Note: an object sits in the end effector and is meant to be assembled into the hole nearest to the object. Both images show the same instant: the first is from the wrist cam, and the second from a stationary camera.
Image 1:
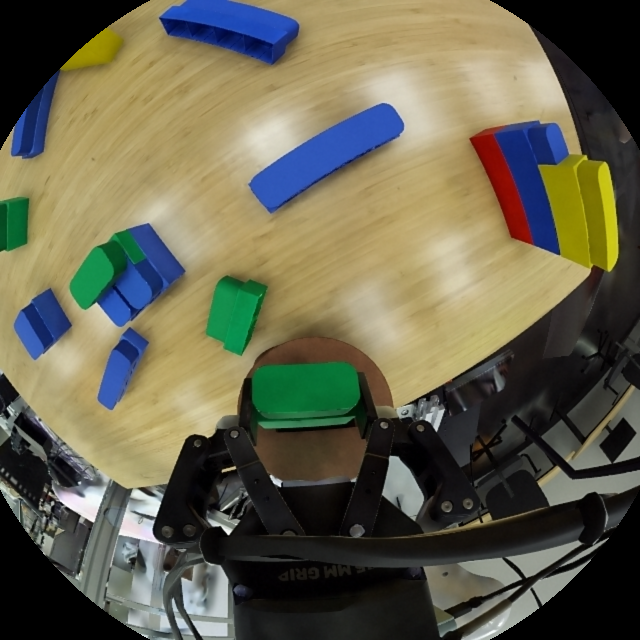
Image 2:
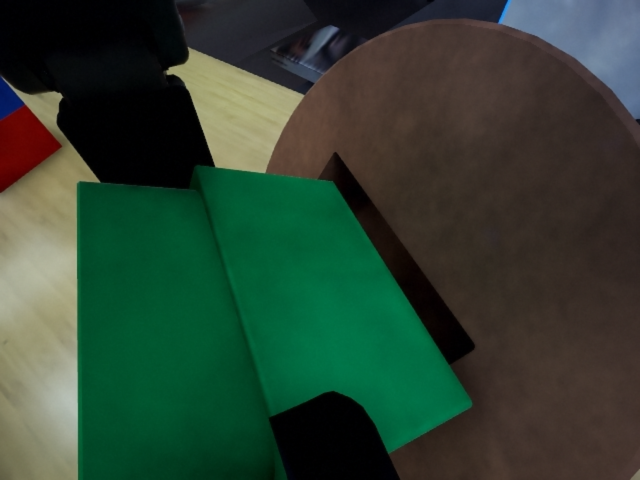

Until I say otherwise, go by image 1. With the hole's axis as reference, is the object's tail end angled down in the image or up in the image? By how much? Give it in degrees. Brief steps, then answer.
Leading end at (303, 407)
50 mm back along its center line: (305, 390)
If it were straight, that would be at (303, 395)
The difference has a component of 4.2 px up in the image
At about 1.68 px/mm, that's 4.2 / 1.68 = 2.5 mm
Its tail end leans asin(2.5 / 50) = 3° that way, so its leading end points down in the image
Final answer: up, 3 deg

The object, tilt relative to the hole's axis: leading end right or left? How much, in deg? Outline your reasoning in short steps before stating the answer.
Leading end at (303, 407)
50 mm back along its center line: (305, 390)
If it were straight, that would be at (303, 395)
The difference has a component of 2.2 px right
At about 1.73 px/mm, that's 2.2 / 1.73 = 1.3 mm
Its tail end leans asin(1.3 / 50) = 1° that way, so its leading end points left
Final answer: left, 1 deg

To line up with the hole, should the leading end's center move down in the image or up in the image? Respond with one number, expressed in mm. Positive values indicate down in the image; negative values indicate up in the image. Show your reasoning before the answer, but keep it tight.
Leading end at (303, 407), hole at (316, 409)
Gap along the axis ≈ 5.8 mm
Pushed straight in, it lands at (304, 408)
Its miss has a component of 0.9 px up in the image
Scale that way ≈ 1.23 px/mm
Offset = 0.9 / 1.23 = 0.7 mm
Final answer: 0.7

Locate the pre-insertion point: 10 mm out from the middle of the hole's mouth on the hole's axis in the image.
(317, 407)

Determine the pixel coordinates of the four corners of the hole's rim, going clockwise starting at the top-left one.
(274, 390), (354, 385), (359, 426), (275, 432)

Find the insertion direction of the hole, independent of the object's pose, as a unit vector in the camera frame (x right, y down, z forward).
[-0.05, 0.47, 0.88]

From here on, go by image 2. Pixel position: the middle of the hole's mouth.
(356, 269)

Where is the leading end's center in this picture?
(354, 304)

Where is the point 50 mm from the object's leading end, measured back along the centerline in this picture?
(138, 339)

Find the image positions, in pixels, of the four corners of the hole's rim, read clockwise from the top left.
(335, 150), (477, 347), (380, 408), (288, 226)

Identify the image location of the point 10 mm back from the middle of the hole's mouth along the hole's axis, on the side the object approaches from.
(329, 272)

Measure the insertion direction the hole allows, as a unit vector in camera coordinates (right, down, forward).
[0.78, 0.00, 0.63]

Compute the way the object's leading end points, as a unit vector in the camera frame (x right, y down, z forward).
[0.81, -0.01, 0.59]

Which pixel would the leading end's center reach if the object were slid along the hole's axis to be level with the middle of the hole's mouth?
(369, 301)
